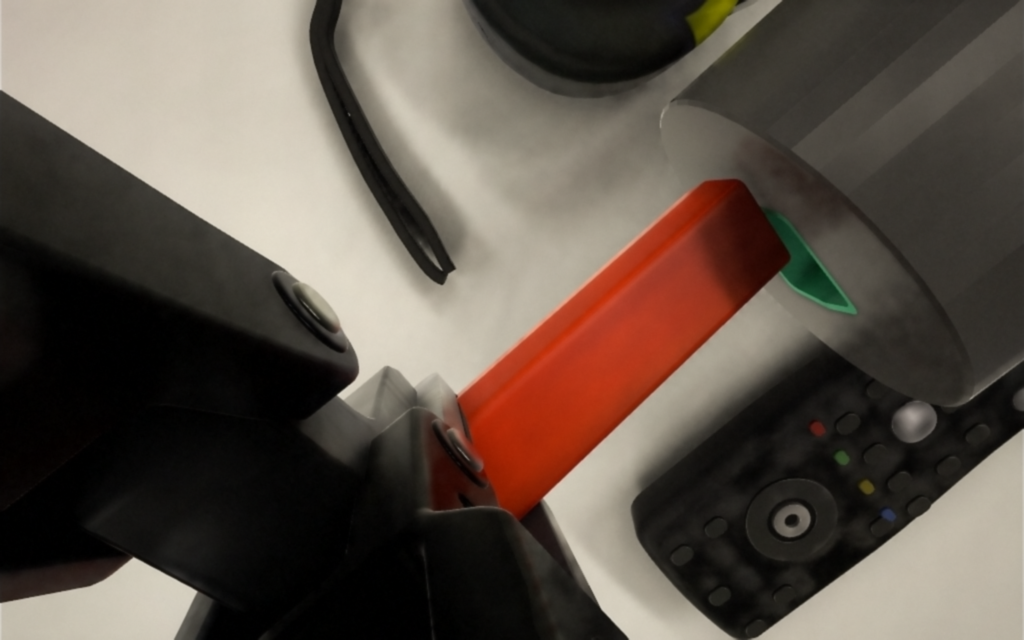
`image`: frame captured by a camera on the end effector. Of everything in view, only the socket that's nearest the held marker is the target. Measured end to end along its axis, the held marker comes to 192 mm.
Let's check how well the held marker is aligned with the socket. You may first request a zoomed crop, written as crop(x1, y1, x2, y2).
crop(430, 0, 1020, 590)
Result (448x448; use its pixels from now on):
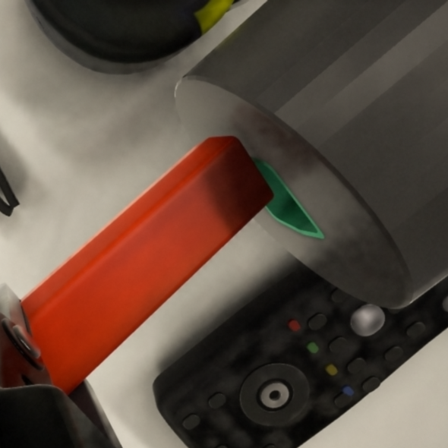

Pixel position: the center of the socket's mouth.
(272, 194)

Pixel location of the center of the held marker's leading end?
(232, 170)

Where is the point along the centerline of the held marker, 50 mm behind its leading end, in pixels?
(78, 311)

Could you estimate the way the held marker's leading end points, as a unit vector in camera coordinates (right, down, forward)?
[0.74, -0.64, 0.19]

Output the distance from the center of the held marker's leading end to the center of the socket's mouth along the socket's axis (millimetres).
5 mm

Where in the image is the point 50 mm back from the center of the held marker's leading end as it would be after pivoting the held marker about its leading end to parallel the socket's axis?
(75, 303)

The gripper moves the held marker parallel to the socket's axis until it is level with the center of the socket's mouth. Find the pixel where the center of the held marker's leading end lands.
(248, 156)

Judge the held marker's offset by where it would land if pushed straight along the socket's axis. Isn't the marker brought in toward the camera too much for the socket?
Yes

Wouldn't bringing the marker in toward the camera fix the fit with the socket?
No

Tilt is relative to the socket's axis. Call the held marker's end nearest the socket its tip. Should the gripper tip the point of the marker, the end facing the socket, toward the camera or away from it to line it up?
Toward the camera

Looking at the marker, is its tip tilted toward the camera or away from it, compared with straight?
away

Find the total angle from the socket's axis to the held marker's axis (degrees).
19°
